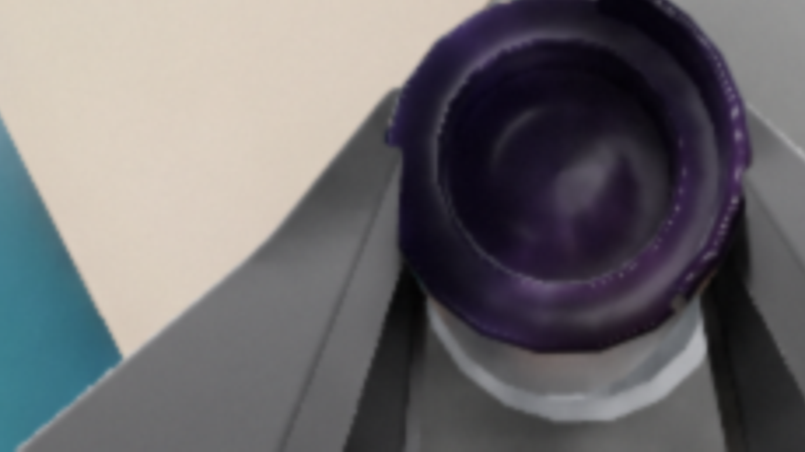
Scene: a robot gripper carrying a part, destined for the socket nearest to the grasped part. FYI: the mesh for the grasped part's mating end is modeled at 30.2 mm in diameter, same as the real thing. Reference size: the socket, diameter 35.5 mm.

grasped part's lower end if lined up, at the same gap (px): [573, 220]
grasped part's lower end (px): [555, 251]
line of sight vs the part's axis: 10°
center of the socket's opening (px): [574, 243]
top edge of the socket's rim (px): [569, 108]

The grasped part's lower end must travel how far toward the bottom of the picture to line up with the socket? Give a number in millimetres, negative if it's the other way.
-3.5

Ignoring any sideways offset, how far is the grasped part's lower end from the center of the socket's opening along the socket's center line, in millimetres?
Unclear when looking along the axis: about 7 to 23 mm. A side view would settle it.
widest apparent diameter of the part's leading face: 273 px
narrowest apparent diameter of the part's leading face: 255 px

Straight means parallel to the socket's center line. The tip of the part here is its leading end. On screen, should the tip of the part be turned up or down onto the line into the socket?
down

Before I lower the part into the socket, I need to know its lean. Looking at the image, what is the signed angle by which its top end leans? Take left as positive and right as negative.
-2°

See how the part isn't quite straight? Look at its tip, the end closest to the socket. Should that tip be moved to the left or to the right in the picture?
Right
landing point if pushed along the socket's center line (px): [557, 273]
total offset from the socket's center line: 4.2 mm
